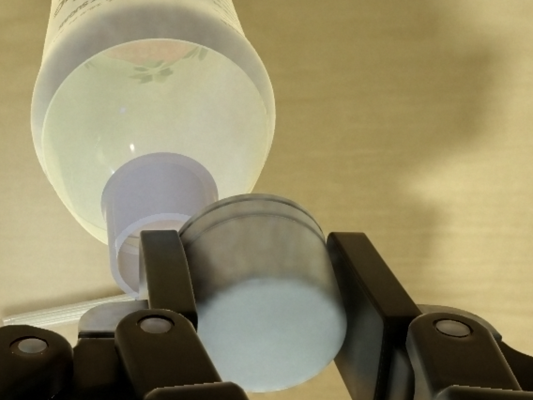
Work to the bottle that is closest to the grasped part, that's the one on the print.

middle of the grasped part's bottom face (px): [245, 255]
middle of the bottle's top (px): [167, 261]
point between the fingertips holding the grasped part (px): [247, 275]
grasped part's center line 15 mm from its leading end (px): [256, 304]
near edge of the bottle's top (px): [157, 213]
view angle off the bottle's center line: 37°
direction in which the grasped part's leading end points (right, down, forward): [0.01, -0.58, 0.82]
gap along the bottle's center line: 6.5 mm
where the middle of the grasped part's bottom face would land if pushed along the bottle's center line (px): [241, 237]
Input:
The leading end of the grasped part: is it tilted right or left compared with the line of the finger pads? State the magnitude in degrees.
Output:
0°
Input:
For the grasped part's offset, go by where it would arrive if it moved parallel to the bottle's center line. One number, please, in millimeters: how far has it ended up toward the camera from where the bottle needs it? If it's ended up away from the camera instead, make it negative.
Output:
+3.1 mm
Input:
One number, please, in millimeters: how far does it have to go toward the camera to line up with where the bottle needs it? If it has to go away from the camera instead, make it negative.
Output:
-3.1 mm
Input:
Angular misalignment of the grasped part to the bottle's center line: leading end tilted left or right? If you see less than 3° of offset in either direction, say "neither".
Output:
neither
